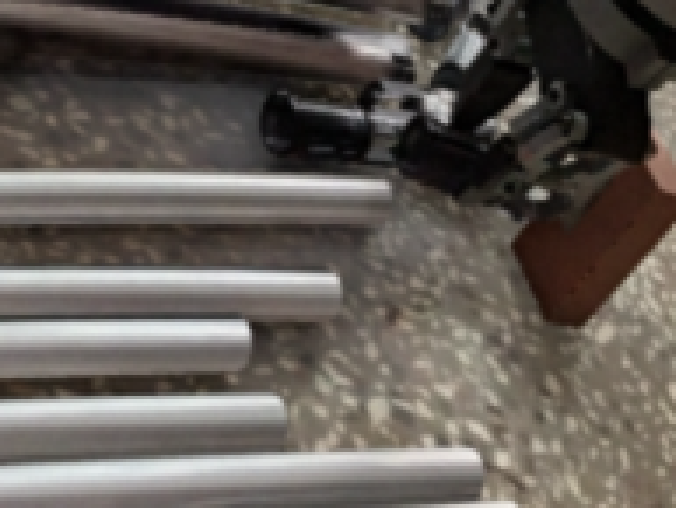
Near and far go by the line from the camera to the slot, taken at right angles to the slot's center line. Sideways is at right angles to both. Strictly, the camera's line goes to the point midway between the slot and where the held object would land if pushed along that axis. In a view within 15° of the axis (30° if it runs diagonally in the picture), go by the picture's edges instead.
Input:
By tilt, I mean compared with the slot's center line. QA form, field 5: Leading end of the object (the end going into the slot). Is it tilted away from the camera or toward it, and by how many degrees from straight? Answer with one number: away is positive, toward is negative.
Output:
-11°
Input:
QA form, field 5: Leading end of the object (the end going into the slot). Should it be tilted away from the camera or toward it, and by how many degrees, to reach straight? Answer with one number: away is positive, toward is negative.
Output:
11°
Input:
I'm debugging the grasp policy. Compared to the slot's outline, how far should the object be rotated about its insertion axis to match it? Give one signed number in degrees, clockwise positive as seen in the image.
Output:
-18°
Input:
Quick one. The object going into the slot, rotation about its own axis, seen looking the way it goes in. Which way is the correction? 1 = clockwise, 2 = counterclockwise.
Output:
2
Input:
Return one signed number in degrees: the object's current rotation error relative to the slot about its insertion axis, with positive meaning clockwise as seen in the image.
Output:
18
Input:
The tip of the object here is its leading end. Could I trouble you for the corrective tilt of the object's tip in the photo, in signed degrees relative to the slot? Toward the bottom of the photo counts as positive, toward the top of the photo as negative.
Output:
-8°
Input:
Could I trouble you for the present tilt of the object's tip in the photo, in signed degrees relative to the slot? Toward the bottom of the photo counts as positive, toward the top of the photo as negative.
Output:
+8°
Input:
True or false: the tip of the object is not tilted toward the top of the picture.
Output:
True
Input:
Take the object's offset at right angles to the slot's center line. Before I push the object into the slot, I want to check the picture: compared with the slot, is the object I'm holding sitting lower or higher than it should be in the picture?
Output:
lower
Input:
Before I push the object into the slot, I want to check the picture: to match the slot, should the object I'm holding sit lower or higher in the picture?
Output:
higher
